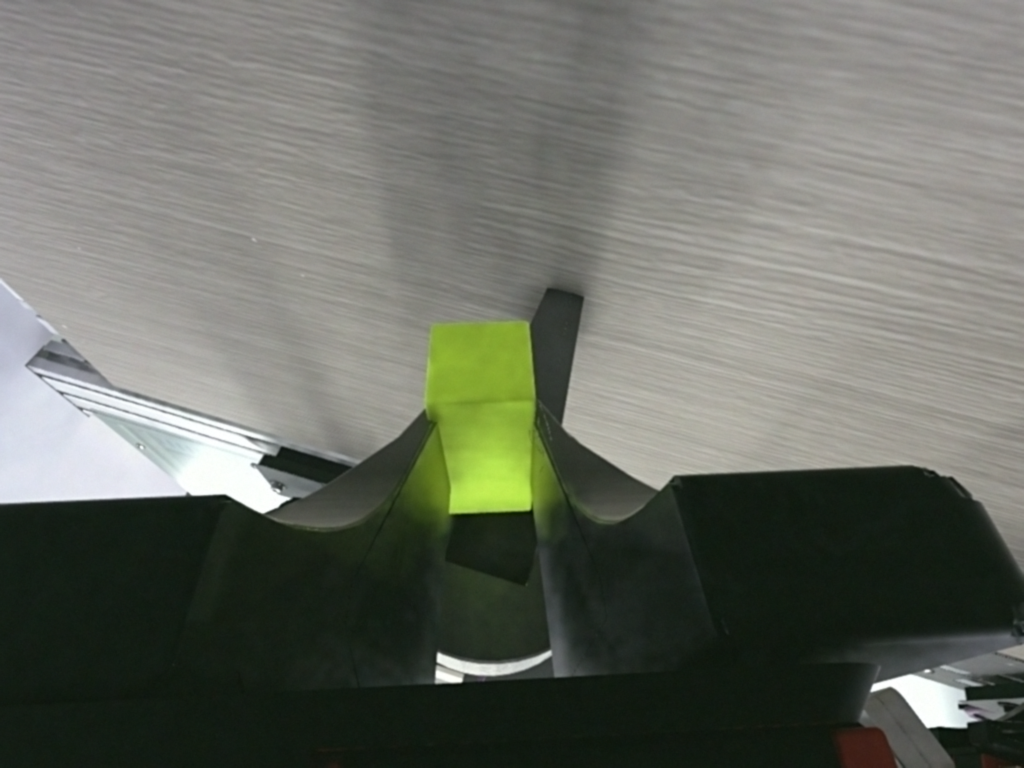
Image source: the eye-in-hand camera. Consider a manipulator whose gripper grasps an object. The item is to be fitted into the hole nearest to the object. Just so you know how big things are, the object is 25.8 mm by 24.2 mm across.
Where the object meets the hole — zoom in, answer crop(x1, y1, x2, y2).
crop(280, 290, 690, 700)
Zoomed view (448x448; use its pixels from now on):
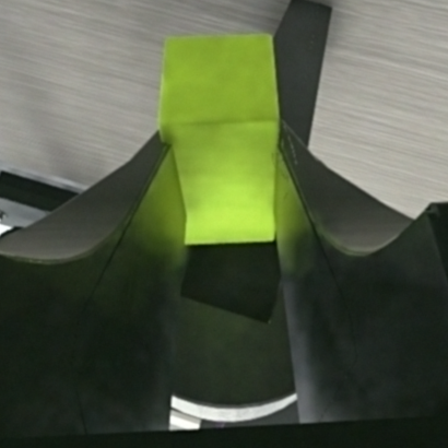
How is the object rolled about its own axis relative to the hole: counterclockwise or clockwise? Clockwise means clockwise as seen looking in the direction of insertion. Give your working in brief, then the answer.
Across its leading end, its midline runs from x=184, y=203 to x=271, y=199
Matched to the hole, that would run from x=187, y=191 to x=270, y=211
So it's rolled about 18° counterclockwise
So: Counterclockwise
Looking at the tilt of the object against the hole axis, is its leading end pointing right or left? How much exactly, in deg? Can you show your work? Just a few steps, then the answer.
Leading end at x=228, y=201
50 mm back along its center line: x=218, y=76
If it were straight, that would be at x=233, y=105
The difference has a component of 16.9 px left
At about 4.8 px/mm, that's 16.9 / 4.8 = 3.5 mm
Its back end leans asin(3.5 / 50) = 4° that way, so its leading end points right
So: Right, 4°
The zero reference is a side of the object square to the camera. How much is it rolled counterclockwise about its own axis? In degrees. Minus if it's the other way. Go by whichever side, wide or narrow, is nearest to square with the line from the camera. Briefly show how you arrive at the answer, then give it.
Across its leading end, its midline runs from x=184, y=203 to x=271, y=199
Square to the camera, that would run from x=184, y=205 to x=271, y=197
So it's rolled about 3° clockwise
So: -3
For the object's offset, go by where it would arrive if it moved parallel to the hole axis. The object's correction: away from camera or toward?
Toward the camera.
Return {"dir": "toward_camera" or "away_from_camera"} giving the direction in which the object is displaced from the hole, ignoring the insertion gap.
{"dir": "away_from_camera"}
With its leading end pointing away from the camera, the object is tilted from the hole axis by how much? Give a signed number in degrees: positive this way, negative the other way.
-9
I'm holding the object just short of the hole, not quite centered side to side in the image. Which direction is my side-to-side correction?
Rightward.
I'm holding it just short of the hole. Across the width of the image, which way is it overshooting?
To the left.
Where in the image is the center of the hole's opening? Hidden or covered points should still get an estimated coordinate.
x=233, y=250
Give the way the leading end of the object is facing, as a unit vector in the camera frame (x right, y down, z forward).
[0.01, 0.66, 0.75]
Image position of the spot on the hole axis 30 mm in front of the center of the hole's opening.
x=237, y=208
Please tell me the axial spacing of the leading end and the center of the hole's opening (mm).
2.7 mm
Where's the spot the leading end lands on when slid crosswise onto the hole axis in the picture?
x=234, y=247
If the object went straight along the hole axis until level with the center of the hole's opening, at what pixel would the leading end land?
x=228, y=205
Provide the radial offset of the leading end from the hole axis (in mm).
13.1 mm
